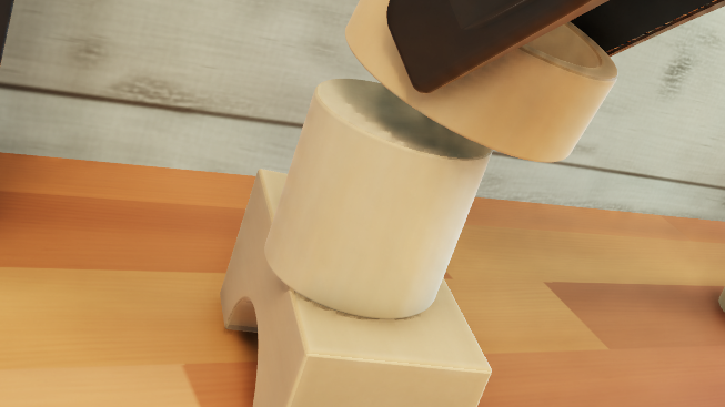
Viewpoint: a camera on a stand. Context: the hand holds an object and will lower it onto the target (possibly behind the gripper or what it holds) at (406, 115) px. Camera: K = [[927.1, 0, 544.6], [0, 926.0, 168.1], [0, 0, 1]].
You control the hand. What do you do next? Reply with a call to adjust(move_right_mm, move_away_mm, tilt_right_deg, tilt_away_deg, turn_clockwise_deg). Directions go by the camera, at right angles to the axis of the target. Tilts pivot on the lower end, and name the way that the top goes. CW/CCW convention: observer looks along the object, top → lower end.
adjust(-6.5, -3.9, -9, 3, 0)
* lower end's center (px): (461,89)
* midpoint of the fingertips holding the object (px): (471,52)
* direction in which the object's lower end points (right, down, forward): [-0.50, 0.81, 0.32]
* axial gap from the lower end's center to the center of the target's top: 6 mm
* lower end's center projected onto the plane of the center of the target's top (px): (448,123)
